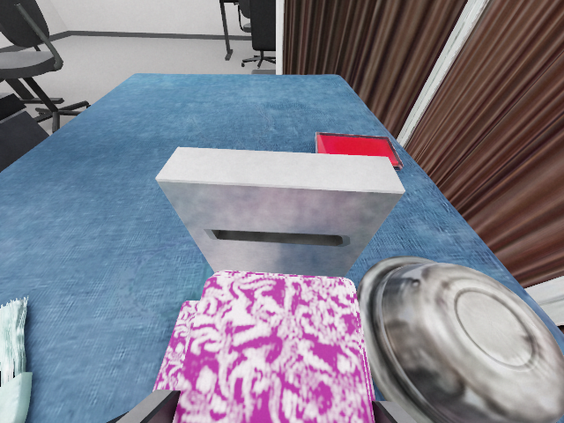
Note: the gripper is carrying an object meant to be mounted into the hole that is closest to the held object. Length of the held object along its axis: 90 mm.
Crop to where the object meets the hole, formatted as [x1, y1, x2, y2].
[170, 153, 440, 423]
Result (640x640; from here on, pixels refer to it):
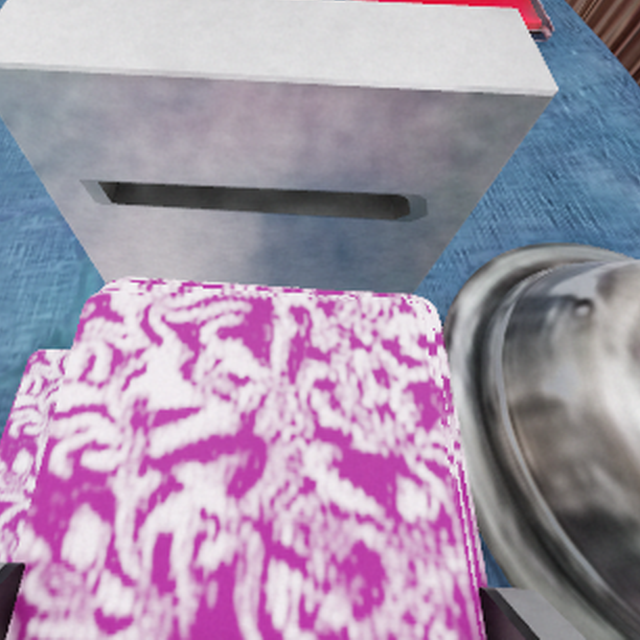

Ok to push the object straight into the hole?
No. Shift the object 3.4 mm left. Then slide it straight in.
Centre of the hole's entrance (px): (256, 199)
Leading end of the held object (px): (268, 288)
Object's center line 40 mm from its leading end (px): (253, 600)
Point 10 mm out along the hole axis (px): (252, 244)
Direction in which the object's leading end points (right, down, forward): [0.05, -0.79, 0.61]
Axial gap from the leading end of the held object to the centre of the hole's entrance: 18.5 mm
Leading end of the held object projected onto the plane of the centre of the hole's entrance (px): (272, 200)
